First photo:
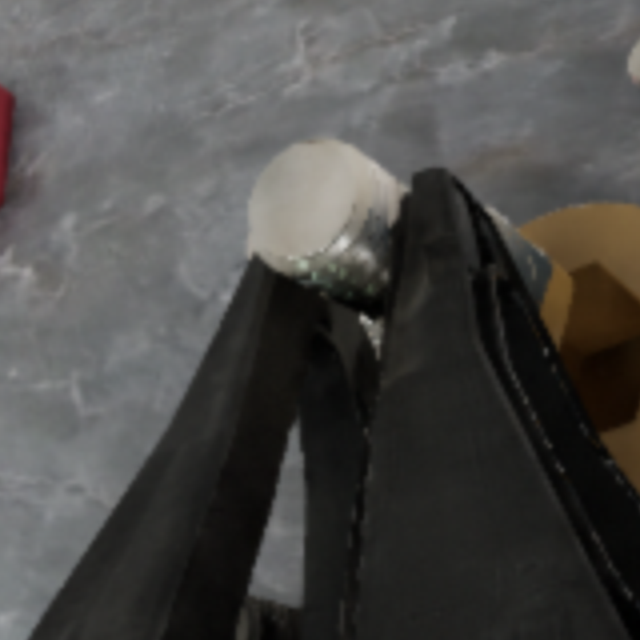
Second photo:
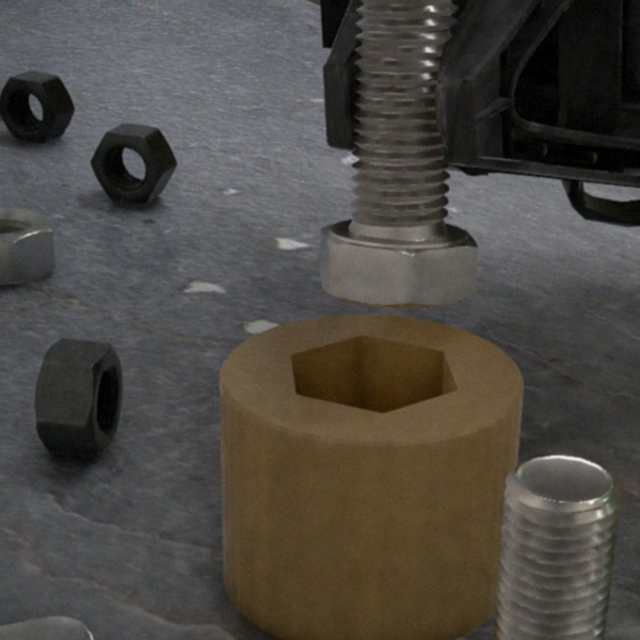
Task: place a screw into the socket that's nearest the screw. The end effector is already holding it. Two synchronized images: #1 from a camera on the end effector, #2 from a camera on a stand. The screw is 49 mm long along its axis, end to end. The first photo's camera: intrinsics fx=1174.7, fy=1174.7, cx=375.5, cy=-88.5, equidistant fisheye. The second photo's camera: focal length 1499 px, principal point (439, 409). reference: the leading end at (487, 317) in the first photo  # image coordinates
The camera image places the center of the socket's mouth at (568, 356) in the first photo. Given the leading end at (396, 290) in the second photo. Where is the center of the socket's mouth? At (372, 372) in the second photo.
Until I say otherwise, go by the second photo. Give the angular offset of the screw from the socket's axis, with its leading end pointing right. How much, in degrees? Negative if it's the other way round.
0

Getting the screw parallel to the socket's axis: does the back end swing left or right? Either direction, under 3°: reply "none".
none

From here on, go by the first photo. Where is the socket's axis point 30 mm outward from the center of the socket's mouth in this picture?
(471, 283)

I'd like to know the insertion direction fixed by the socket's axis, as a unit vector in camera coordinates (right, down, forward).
[0.54, 0.60, 0.59]

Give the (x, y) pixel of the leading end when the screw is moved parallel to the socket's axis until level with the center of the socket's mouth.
(539, 355)

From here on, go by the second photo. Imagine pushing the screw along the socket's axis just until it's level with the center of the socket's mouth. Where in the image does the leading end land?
(392, 382)

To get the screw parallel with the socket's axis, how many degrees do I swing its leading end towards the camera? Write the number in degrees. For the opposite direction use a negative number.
-8

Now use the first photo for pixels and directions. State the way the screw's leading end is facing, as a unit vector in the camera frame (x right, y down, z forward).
[0.48, 0.53, 0.70]

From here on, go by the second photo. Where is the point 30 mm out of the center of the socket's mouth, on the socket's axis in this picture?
(378, 204)

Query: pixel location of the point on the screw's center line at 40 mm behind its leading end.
(405, 40)

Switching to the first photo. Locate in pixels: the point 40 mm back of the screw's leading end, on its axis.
(344, 227)

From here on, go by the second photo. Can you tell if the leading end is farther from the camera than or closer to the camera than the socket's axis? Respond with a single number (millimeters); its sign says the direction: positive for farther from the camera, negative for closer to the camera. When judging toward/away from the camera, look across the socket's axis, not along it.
-3.6
